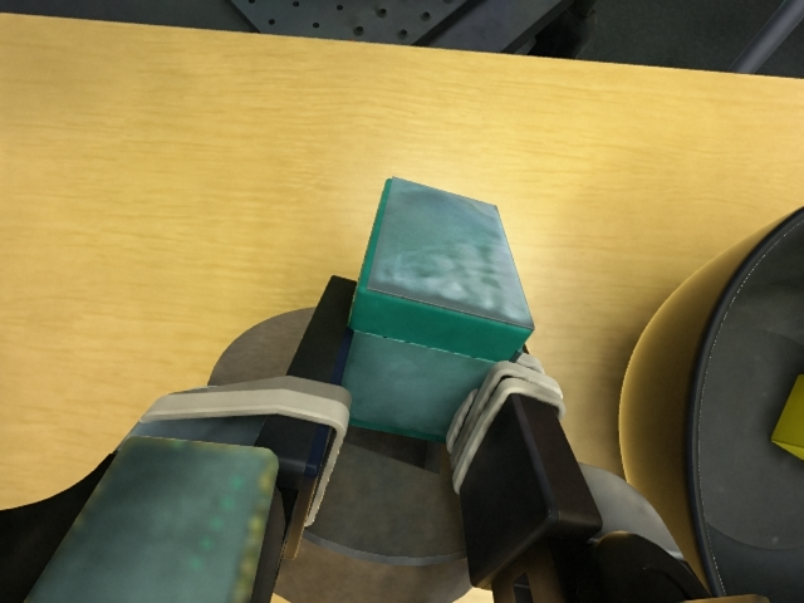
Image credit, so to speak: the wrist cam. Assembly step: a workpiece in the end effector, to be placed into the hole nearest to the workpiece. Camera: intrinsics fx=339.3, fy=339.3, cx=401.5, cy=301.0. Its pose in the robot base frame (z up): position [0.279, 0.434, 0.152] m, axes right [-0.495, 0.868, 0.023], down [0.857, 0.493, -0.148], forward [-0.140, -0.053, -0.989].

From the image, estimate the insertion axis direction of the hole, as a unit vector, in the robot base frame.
[0.82, 0.17, -0.54]

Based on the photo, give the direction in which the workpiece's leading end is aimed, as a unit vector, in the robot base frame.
[0.65, 0.10, -0.76]

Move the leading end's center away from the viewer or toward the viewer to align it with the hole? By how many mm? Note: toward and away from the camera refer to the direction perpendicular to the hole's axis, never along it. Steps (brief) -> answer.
Leading end at (397, 360), hole at (387, 383)
Gap along the axis ≈ 6.4 mm
Pushed straight in, it lands at (390, 380)
Its miss has a component of 4.3 px away from the viewer
Scale that way ≈ 2.44 px/mm
Offset = 4.3 / 2.44 = 1.8 mm
=> toward, 1.8 mm

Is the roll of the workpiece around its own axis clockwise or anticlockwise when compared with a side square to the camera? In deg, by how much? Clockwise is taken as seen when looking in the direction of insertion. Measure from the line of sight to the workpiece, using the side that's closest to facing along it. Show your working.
Across its leading end, its midline runs from (345, 349) to (447, 371)
Square to the camera, that would run from (349, 341) to (446, 380)
So it's rolled about 12° anticlockwise
=> anticlockwise, 12°

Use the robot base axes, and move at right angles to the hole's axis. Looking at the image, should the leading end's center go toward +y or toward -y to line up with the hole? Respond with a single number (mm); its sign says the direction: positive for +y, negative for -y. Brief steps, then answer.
Move to the right ≈ -0.4 mm, along [-0.19, 0.98, 0.01]
Move away from the viewer ≈ -1.8 mm, along [-0.53, -0.09, -0.84]
y: -0.4 × 0.98 + -1.8 × -0.09 = -0.2 mm
=> -0.2

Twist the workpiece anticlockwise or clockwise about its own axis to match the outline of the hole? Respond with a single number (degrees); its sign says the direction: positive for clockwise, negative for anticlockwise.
9

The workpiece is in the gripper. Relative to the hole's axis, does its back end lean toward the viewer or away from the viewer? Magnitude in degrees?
toward, 16°

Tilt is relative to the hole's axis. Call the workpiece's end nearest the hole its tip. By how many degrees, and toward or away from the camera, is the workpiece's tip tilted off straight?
16 degrees, away from the camera.

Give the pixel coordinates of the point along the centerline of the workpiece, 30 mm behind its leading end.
(434, 267)

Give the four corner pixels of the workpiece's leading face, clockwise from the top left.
(358, 297), (445, 317), (449, 447), (326, 423)

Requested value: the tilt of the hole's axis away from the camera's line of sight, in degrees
52°

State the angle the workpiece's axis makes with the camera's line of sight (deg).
40°
